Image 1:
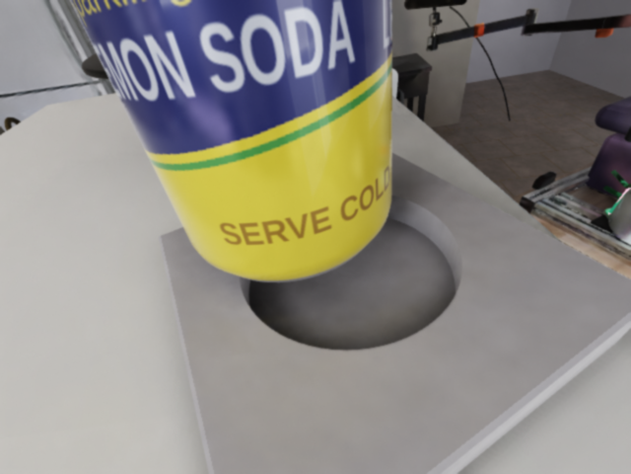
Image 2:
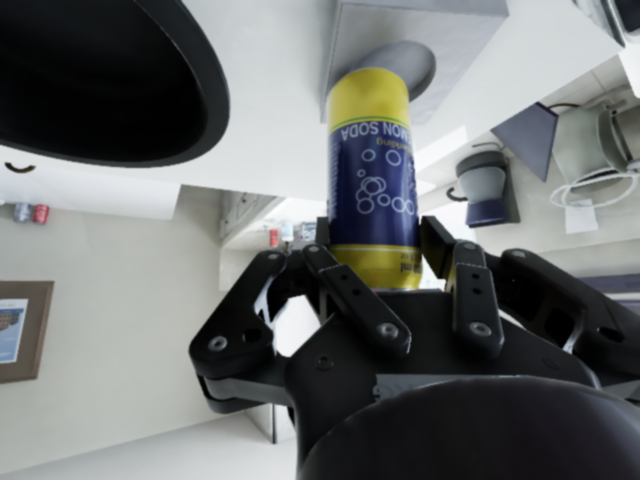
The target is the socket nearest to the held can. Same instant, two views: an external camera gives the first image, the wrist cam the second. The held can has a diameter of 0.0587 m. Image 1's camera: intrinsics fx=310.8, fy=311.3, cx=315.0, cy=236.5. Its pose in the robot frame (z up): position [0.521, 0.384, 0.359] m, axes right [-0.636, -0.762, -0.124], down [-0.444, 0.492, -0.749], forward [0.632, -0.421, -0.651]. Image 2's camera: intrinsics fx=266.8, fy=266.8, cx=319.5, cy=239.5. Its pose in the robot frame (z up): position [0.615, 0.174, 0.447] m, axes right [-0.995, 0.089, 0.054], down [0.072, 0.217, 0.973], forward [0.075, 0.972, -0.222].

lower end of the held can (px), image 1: (294, 224)
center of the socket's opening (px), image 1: (345, 249)
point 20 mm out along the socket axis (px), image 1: (340, 192)
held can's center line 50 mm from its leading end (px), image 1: (250, 35)
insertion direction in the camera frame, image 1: [0.12, 0.75, 0.65]
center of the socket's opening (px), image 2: (389, 81)
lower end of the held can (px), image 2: (366, 95)
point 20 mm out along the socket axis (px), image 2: (392, 105)
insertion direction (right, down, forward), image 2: [-0.05, -0.97, 0.22]
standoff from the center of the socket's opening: 4.3 mm
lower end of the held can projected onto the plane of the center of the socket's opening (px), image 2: (365, 90)
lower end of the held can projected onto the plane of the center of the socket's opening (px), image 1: (296, 234)

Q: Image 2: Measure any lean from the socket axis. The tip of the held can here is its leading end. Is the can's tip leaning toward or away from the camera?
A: It's leaning away from the camera.

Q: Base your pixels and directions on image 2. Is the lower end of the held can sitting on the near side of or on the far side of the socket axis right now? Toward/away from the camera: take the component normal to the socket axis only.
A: far side

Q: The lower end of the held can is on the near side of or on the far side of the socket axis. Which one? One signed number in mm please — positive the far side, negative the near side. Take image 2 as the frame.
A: 2.3

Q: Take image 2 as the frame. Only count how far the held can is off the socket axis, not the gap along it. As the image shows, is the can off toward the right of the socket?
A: No

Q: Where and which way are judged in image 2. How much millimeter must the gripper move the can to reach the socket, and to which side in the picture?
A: 17.2 mm to the right

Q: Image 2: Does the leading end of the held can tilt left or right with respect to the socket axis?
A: right

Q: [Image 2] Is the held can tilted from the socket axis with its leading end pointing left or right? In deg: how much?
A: right, 3.1°
